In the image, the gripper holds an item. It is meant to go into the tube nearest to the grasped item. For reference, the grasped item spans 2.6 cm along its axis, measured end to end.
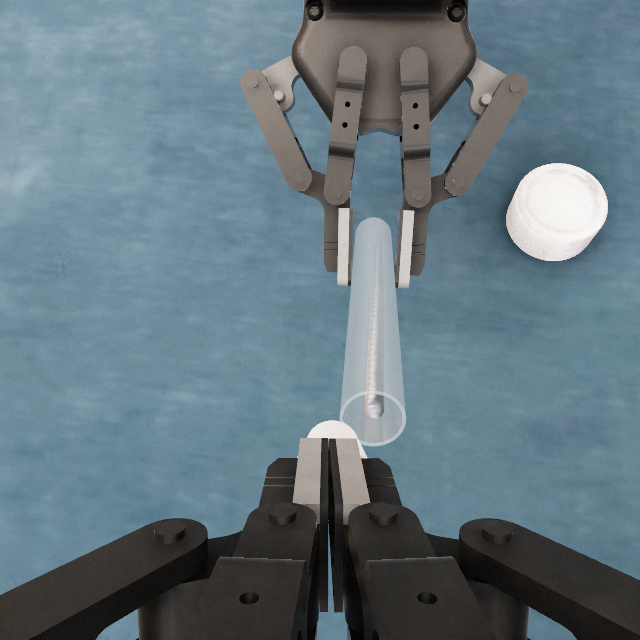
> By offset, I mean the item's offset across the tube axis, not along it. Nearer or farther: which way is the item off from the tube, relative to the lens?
Nearer

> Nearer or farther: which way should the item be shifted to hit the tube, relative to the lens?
Farther

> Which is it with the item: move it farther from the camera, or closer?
Move it farther from the camera, 4.3 mm.

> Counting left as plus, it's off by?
11.9 mm

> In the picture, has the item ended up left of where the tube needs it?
Yes

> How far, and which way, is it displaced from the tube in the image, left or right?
11.9 mm left

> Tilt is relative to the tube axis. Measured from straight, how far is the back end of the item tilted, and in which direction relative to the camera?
16°, toward the camera

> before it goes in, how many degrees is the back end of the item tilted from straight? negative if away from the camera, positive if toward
+16°
